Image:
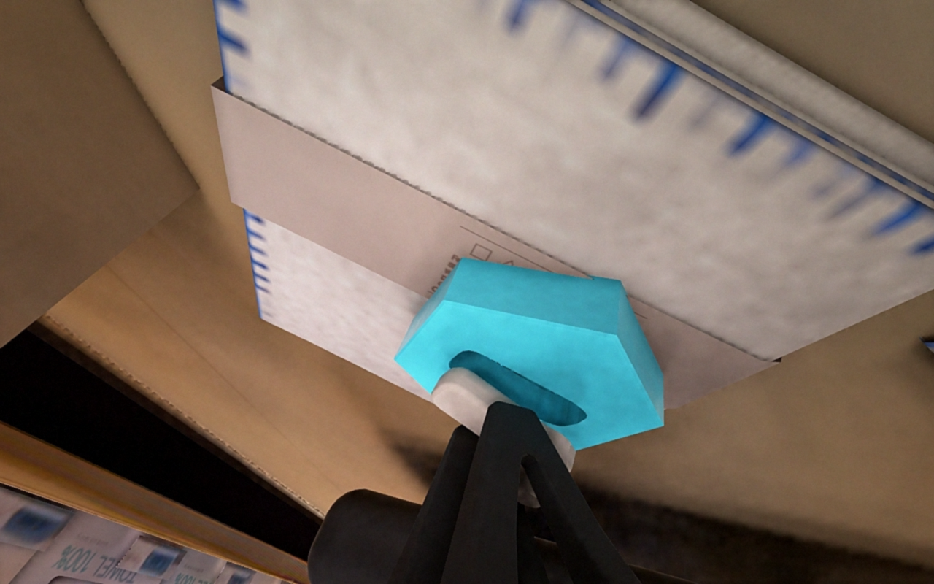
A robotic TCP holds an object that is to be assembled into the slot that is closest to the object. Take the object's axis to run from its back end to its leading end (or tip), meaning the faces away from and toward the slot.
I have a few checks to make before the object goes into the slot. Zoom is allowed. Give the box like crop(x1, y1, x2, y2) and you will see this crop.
crop(370, 250, 640, 520)
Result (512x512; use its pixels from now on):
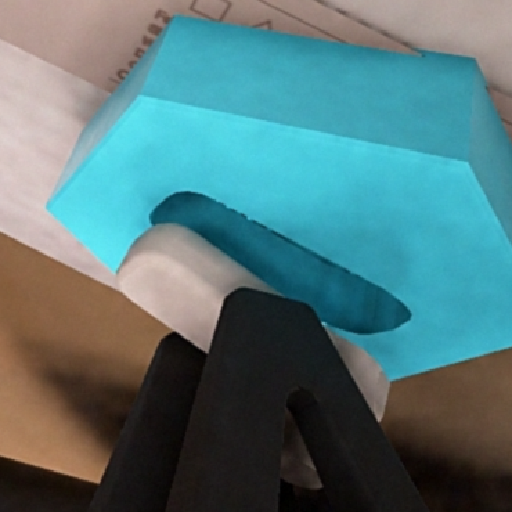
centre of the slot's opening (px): (280, 268)
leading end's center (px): (261, 310)
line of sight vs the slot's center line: 62°
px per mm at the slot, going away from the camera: 2.8
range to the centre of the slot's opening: 13.3 cm
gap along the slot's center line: 9 mm
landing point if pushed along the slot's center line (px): (273, 263)

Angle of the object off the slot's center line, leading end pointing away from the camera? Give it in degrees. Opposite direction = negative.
6

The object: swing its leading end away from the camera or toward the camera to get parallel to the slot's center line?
toward

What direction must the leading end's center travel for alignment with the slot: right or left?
right

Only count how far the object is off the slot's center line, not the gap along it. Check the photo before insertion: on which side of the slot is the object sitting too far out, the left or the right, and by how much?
The left, 1 mm

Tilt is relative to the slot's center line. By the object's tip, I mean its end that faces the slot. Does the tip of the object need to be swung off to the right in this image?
No.

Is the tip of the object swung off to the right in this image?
Yes.

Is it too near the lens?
Yes

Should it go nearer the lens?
No
